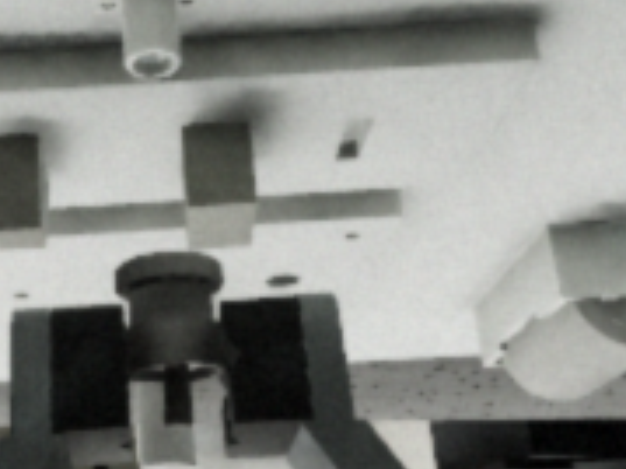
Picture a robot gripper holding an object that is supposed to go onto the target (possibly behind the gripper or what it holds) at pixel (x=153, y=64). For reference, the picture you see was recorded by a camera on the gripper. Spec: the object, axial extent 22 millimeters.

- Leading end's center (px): (168, 267)
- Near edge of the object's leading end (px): (166, 250)
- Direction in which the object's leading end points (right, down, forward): [-0.05, -0.96, 0.29]
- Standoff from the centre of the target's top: 32 mm
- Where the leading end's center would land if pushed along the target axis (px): (154, 64)
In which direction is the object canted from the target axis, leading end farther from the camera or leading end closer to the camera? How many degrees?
Closer, 2°
